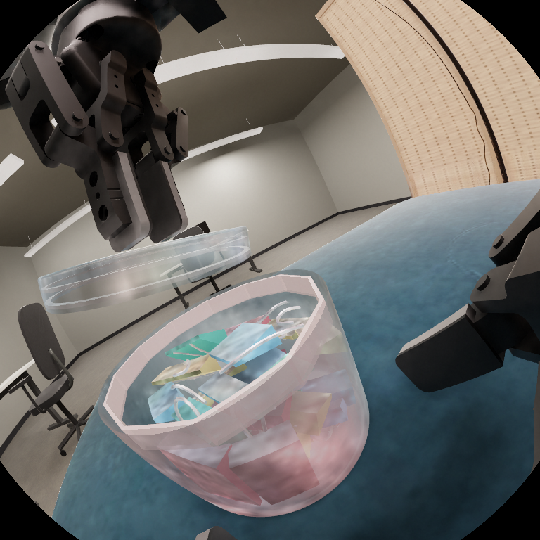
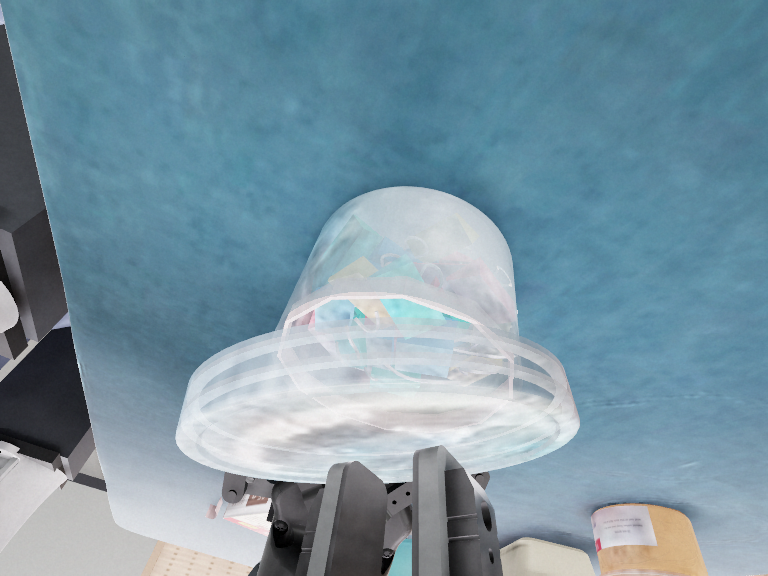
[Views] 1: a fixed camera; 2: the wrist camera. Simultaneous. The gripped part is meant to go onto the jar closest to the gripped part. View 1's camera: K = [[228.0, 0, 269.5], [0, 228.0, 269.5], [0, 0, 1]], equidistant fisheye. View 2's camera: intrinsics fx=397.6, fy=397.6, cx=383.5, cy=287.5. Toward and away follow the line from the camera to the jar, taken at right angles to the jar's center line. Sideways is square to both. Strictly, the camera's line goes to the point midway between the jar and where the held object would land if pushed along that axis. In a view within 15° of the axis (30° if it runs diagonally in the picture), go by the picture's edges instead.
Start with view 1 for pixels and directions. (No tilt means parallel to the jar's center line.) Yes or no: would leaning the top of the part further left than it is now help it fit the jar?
yes
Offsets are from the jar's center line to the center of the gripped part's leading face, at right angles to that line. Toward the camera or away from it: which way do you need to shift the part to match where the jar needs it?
Toward
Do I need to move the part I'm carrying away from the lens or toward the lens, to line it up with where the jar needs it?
I need to move it toward the lens.
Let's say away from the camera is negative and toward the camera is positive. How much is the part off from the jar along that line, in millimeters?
-29.0 mm
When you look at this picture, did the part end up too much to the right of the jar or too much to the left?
left
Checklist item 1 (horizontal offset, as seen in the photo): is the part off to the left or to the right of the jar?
Left
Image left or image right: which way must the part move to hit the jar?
Image right
